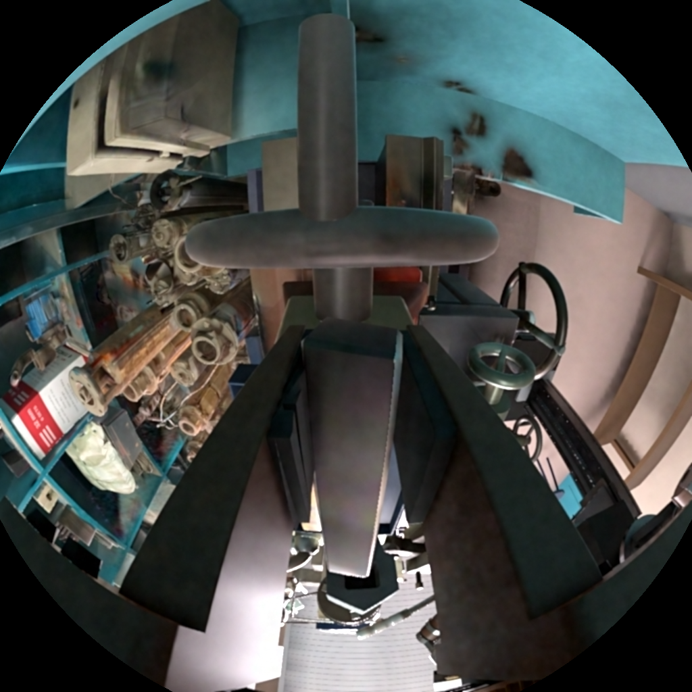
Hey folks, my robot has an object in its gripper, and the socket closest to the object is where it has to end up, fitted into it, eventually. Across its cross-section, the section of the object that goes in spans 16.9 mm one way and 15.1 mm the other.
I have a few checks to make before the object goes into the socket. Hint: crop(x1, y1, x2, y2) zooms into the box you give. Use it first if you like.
crop(270, 460, 420, 610)
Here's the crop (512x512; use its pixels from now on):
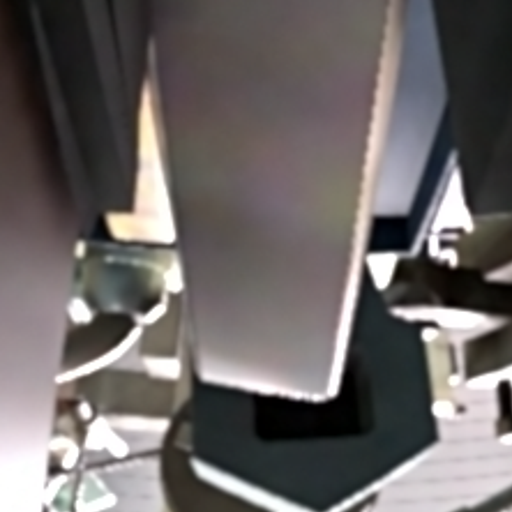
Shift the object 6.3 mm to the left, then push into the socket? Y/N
No. That move goes the wrong way. Tilt the object's rear end 7 deg toward the bottom of the picture, pivoting on its leading end. Twist it 14 deg anticlockwise, as seen from its rear end. Shift the object 6.3 mm to the right. Then guide it straight in.
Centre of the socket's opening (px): (312, 392)
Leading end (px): (274, 341)
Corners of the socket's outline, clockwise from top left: (251, 349), (366, 342), (376, 434), (254, 442)
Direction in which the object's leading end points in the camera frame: [-0.01, 0.93, 0.37]
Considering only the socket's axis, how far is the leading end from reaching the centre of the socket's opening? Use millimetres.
Can't tell exactly from nearly end-on: about 30 to 46 mm. A side view would settle it.
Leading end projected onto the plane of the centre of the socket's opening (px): (271, 393)
